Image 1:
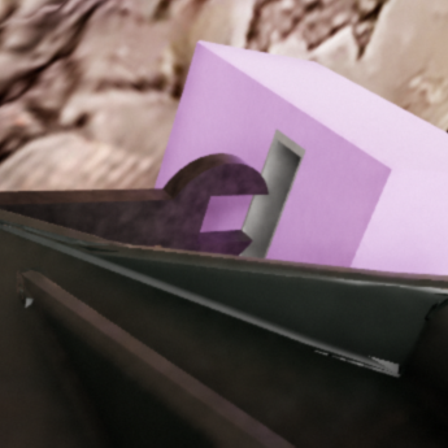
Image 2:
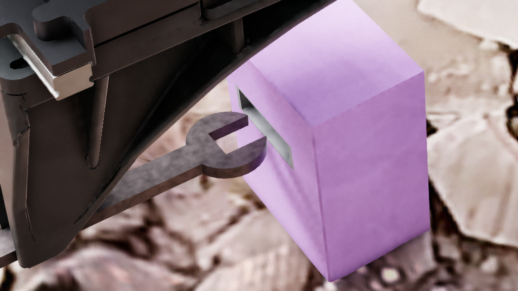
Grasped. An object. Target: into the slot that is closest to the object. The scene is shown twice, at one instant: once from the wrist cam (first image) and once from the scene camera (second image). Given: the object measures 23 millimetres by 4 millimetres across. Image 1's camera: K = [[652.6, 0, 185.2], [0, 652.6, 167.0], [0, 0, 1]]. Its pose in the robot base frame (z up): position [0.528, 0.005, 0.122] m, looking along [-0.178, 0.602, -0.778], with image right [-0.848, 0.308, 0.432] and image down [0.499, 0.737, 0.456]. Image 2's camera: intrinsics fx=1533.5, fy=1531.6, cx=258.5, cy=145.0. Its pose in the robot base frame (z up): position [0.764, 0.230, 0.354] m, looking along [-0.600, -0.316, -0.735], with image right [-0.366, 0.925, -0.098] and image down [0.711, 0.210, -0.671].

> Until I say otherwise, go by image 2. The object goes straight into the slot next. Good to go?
No. Tilt the object's rear end 4° away from the viewer, pivoting on its leading end. Then slide it straight in.
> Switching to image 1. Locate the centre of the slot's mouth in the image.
[264, 212]
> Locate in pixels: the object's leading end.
[254, 212]
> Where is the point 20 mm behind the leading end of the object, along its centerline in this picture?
[166, 216]
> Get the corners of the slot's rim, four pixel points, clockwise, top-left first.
[275, 137], [301, 157], [253, 284], [232, 260]
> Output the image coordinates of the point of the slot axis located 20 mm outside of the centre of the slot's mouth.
[174, 209]
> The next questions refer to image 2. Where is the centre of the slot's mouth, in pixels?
[264, 126]
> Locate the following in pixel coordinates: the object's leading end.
[257, 130]
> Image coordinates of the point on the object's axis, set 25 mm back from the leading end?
[181, 165]
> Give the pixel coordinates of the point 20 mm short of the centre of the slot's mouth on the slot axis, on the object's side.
[203, 157]
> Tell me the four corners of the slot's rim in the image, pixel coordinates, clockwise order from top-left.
[238, 88], [288, 145], [290, 166], [241, 109]
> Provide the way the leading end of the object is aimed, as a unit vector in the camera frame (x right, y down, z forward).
[0.85, -0.40, 0.35]
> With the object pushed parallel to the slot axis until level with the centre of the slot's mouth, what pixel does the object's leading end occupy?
[264, 126]
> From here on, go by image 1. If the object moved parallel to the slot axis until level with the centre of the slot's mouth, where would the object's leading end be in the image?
[264, 212]
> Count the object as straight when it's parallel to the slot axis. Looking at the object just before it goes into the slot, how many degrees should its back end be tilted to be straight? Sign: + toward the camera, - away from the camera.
-3°
